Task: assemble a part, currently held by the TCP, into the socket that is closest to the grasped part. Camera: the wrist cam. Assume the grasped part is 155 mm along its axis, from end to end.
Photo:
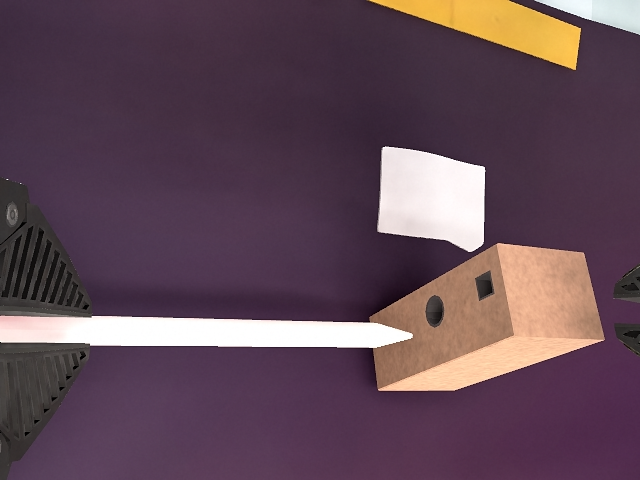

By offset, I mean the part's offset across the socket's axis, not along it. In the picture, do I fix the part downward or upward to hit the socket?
Fix it upward in the picture.
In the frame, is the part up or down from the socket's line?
It's down from the line in the frame.
